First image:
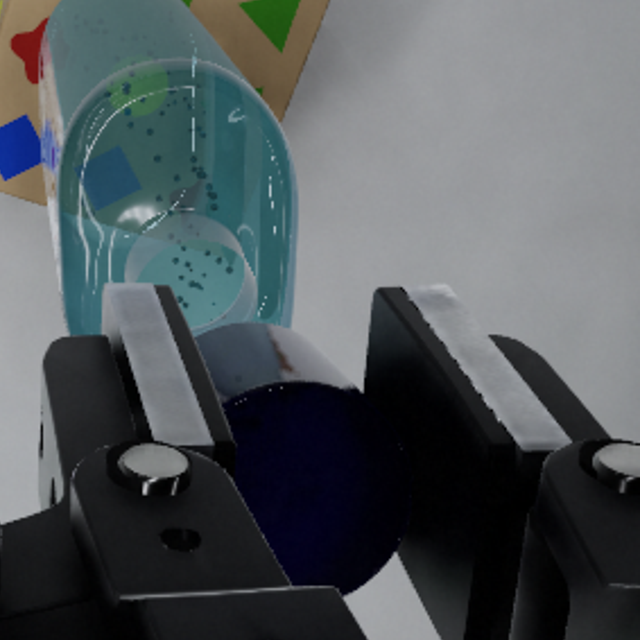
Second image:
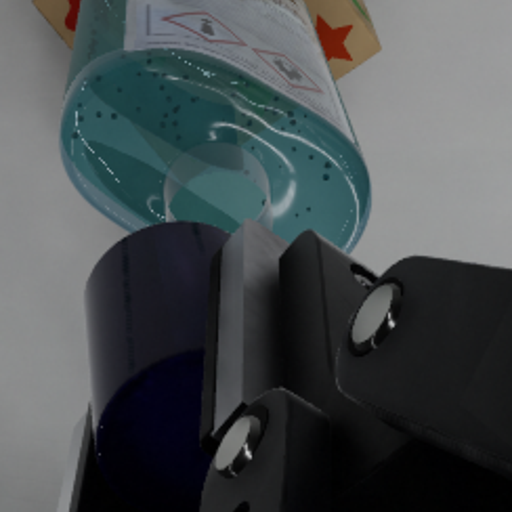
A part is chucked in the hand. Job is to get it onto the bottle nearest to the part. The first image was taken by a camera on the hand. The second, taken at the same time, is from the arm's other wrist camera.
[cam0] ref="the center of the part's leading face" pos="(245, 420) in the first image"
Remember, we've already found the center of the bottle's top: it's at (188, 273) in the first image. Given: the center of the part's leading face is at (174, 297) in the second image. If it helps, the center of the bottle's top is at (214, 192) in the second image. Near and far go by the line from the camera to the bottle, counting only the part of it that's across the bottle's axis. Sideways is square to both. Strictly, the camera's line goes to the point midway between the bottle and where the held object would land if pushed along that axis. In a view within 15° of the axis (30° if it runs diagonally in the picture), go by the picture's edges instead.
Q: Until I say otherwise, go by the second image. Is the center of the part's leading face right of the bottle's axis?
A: No
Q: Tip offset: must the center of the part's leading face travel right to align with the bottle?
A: Yes
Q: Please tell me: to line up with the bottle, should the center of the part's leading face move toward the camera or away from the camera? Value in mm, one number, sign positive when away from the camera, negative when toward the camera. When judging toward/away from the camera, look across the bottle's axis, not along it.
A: 1.7
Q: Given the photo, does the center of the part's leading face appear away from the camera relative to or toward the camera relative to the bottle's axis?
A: Toward
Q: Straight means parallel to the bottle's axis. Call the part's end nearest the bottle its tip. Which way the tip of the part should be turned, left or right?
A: It should be turned to the right.
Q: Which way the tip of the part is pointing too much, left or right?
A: It points too much to the left.
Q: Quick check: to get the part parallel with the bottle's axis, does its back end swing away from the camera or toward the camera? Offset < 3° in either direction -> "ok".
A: Toward
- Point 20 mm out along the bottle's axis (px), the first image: (208, 329)
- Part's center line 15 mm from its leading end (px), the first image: (270, 462)
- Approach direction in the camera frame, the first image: [0.04, -0.39, 0.92]
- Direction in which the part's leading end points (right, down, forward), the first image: [0.03, -0.26, 0.96]
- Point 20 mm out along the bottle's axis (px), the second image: (221, 257)
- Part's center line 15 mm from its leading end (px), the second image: (190, 373)
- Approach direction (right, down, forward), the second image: [-0.07, -0.35, 0.94]
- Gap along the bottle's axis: 32.3 mm
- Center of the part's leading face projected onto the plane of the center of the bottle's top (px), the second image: (170, 184)
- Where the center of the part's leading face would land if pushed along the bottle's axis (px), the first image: (207, 317)
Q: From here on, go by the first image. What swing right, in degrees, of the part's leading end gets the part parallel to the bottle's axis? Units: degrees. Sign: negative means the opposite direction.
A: 3
